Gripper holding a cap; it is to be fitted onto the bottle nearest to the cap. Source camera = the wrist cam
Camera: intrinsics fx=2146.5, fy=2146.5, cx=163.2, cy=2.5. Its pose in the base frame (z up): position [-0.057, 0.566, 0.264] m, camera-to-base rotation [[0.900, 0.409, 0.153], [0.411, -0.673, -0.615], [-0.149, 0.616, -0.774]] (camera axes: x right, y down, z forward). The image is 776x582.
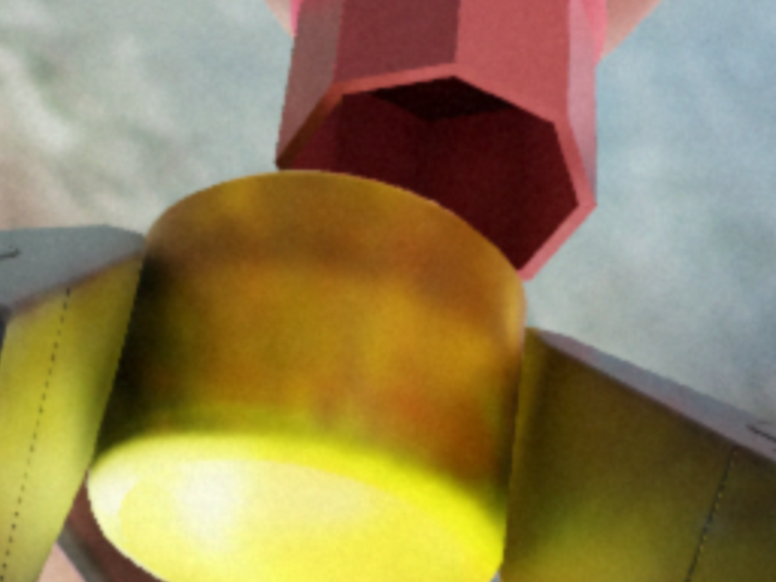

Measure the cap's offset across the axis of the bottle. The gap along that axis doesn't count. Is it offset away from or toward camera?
Away
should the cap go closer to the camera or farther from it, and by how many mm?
closer to the camera, 4.1 mm
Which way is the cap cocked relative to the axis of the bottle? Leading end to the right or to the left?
Right
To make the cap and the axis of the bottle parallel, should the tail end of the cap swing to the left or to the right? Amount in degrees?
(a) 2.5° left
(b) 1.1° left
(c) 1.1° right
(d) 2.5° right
d
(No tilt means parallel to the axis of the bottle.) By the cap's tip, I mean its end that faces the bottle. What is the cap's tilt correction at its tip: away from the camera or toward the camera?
The tip needs 12.2° away from the camera.
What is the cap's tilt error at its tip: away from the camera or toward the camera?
The tip is off by 12.2° toward the camera.
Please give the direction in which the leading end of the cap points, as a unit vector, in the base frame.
[-0.05, 0.21, -0.98]
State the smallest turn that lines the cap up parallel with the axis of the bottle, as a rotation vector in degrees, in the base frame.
[-12, -3, 0]
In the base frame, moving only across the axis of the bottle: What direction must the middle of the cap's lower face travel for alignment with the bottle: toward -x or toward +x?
+x
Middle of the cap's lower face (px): x=334, y=270
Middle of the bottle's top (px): x=434, y=184
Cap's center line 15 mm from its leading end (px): x=309, y=420
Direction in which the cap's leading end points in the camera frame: [0.19, -0.76, 0.62]
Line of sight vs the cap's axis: 57.8°
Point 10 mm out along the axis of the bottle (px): x=428, y=263
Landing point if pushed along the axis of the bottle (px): x=342, y=208
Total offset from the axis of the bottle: 9.0 mm
